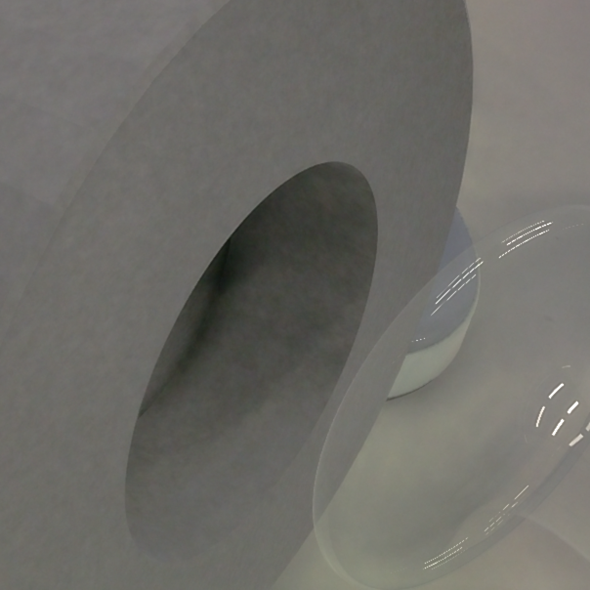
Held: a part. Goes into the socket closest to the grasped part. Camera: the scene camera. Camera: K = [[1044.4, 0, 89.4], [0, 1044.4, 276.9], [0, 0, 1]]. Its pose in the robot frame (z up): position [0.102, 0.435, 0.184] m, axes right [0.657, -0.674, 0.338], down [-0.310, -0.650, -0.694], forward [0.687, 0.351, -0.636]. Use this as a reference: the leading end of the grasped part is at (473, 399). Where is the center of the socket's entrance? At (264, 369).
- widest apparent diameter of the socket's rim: 441 px
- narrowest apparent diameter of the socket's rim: 172 px
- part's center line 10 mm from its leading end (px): (537, 444)
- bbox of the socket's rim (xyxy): [124, 162, 377, 563]
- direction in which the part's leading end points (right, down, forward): [-0.53, -0.46, 0.72]
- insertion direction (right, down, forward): [-0.75, -0.38, 0.54]
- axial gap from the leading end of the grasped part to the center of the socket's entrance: 26.2 mm
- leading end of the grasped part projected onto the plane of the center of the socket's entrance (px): (298, 317)
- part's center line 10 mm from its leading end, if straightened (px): (549, 435)
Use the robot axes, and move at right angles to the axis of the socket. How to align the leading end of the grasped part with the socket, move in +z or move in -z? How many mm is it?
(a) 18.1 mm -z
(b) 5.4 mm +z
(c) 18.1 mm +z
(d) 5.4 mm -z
d
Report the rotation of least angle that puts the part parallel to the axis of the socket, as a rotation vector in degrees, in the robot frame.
[0, 6, 16]
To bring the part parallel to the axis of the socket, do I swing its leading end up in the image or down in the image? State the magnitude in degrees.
down, 9°
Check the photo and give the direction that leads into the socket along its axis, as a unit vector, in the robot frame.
[0.00, 0.94, -0.33]
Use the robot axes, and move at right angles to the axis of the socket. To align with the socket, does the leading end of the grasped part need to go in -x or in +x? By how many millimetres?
-x, 7.0 mm
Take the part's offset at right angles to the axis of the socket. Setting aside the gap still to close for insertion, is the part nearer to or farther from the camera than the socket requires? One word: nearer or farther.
farther
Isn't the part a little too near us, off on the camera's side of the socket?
No
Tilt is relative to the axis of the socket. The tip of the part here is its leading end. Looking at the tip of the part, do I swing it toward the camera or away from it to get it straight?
Toward
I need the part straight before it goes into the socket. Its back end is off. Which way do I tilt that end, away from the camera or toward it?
Away from the camera.
